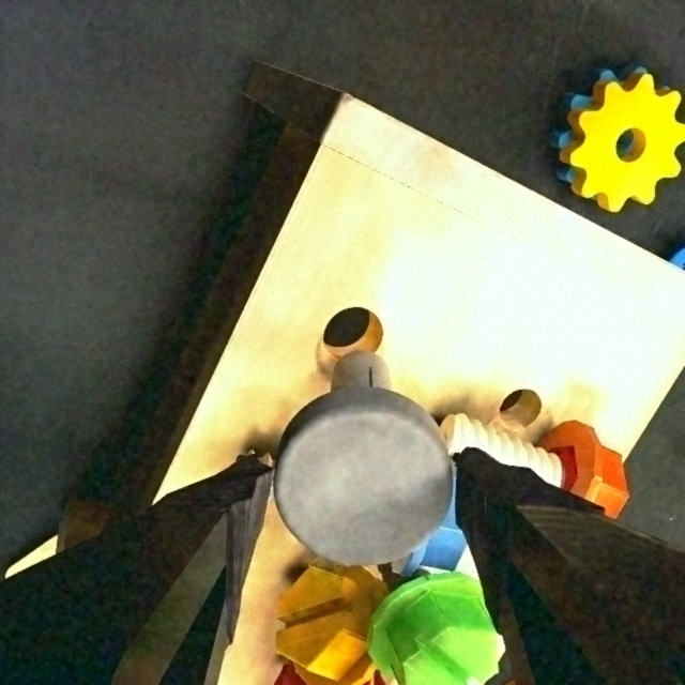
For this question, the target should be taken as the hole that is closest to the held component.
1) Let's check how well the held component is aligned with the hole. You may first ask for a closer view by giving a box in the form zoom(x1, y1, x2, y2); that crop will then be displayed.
zoom(220, 230, 500, 510)
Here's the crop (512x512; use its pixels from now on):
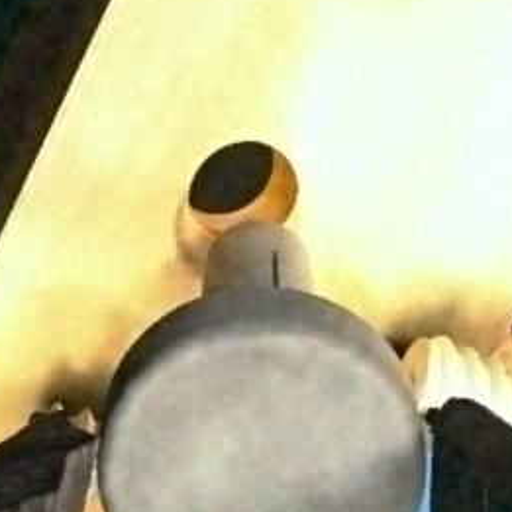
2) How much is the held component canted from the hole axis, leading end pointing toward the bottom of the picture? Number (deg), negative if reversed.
+3
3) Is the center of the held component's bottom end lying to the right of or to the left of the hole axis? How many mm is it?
left, 1 mm
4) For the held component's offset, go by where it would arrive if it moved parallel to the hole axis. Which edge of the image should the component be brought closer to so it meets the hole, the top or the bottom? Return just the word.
top
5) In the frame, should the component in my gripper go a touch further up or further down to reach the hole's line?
up
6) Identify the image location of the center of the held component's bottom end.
(257, 268)
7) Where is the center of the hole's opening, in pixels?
(243, 194)
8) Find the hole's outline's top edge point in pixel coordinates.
(243, 141)
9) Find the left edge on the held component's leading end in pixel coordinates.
(204, 269)
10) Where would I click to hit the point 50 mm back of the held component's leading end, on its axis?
(261, 454)
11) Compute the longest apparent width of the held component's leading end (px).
107 px
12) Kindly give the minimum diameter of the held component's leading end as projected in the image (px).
98 px
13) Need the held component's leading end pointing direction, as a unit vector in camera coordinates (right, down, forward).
[0.02, -0.33, 0.94]
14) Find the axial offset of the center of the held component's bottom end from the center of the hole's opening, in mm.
10 mm
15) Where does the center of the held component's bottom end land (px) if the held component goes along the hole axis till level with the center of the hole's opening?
(238, 239)
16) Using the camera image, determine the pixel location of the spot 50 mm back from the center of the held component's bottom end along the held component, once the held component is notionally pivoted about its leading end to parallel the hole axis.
(391, 470)
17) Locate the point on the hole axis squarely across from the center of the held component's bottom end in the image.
(263, 221)
